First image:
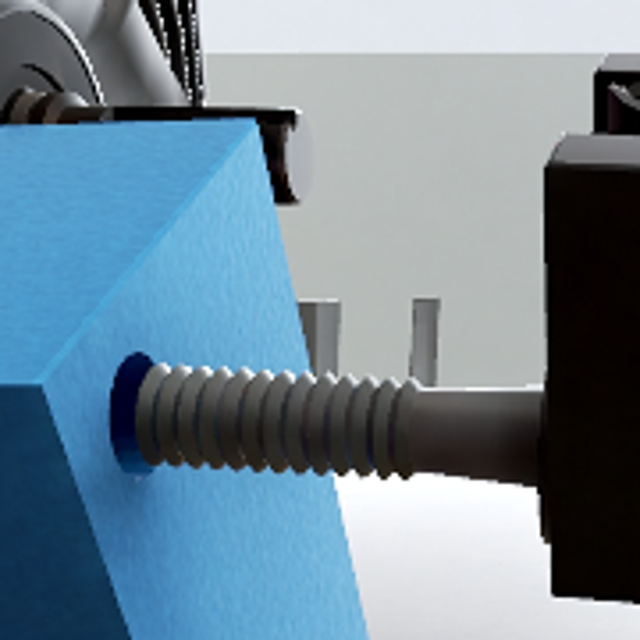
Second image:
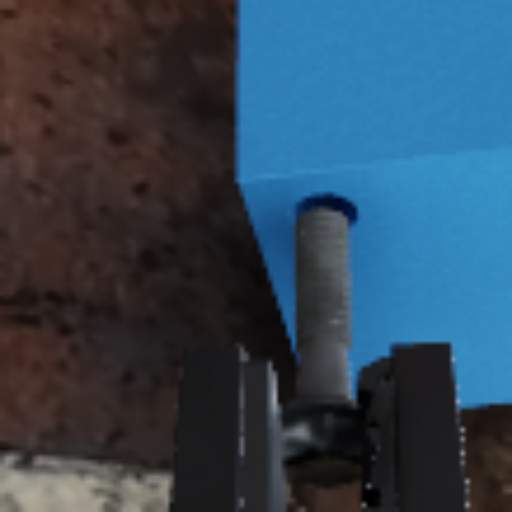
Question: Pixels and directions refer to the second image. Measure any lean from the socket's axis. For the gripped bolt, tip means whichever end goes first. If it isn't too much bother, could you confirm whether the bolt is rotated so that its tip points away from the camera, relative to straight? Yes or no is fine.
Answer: No
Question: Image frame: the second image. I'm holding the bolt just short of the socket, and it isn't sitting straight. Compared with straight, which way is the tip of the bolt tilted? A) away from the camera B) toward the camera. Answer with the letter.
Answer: B
